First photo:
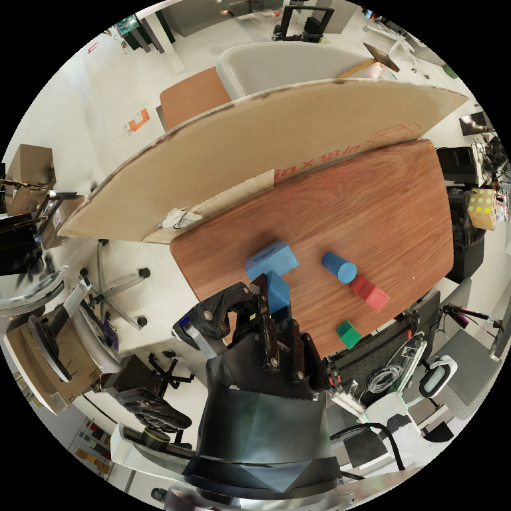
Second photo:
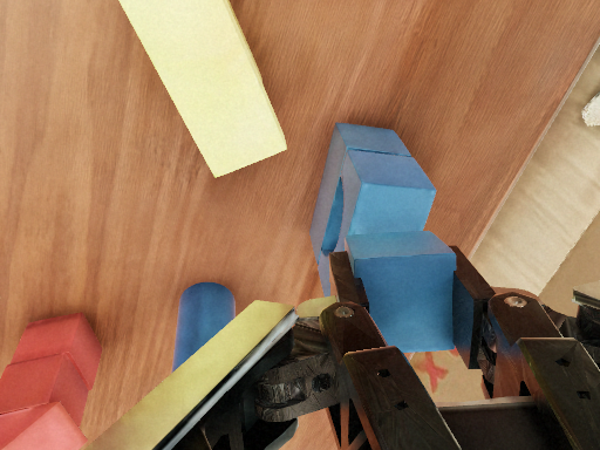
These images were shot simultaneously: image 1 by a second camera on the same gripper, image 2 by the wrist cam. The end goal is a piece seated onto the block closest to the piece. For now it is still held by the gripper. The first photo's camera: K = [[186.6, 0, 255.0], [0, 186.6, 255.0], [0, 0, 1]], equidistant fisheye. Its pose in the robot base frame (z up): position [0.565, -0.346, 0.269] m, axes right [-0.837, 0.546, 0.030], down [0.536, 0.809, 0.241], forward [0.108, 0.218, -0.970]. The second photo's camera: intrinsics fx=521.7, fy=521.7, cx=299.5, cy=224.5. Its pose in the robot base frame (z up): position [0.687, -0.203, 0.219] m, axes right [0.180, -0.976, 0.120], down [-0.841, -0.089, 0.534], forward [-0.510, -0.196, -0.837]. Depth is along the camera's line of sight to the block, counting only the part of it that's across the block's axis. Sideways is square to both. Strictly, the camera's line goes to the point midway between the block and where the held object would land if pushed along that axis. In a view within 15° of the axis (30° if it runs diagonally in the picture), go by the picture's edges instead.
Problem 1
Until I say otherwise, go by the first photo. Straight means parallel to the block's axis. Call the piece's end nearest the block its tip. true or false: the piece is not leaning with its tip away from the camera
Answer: true
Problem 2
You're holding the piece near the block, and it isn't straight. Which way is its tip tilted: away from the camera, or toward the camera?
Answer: toward
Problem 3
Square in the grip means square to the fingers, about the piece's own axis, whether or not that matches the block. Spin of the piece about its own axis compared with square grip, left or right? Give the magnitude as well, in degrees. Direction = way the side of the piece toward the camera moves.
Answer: 0°
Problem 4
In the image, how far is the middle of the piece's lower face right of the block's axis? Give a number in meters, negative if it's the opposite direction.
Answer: -0.0075
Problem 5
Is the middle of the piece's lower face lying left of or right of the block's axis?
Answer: Left
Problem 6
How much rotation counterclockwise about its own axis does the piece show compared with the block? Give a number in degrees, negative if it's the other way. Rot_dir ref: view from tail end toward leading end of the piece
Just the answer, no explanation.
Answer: 12
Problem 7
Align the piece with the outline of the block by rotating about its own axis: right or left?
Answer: Right
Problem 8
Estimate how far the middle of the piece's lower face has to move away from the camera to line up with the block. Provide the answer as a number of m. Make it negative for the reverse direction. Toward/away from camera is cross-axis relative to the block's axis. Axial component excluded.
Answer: -0.0083
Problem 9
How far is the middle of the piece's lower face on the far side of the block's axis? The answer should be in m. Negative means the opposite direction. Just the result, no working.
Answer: 0.0083
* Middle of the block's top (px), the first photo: (273, 268)
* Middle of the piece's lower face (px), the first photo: (271, 284)
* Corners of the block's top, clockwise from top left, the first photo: (245, 271), (288, 244), (300, 264), (258, 290)
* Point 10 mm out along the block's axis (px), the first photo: (274, 271)
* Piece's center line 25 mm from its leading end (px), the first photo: (269, 301)
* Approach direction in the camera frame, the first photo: [-0.03, -0.24, 0.97]
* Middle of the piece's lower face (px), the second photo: (387, 274)
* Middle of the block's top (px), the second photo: (379, 254)
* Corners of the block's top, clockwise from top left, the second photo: (361, 182), (438, 190), (393, 314), (326, 310)
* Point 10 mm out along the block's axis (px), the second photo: (385, 269)
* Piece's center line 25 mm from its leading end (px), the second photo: (403, 301)
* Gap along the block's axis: 0.0257 m
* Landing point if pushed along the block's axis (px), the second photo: (370, 232)
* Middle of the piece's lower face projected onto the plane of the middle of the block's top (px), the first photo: (269, 276)
